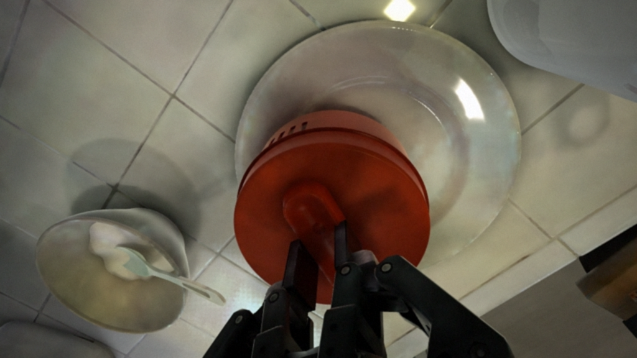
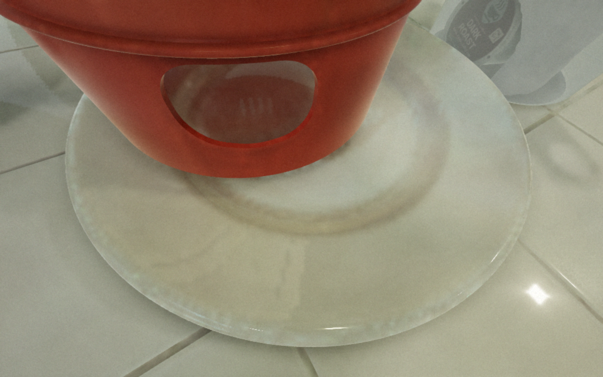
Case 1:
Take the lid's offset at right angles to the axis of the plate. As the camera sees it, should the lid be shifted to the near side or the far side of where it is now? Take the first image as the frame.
the near side
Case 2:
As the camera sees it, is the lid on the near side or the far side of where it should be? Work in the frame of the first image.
the far side
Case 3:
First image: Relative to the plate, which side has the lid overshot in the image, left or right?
Left
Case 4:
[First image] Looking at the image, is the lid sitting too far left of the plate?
Yes
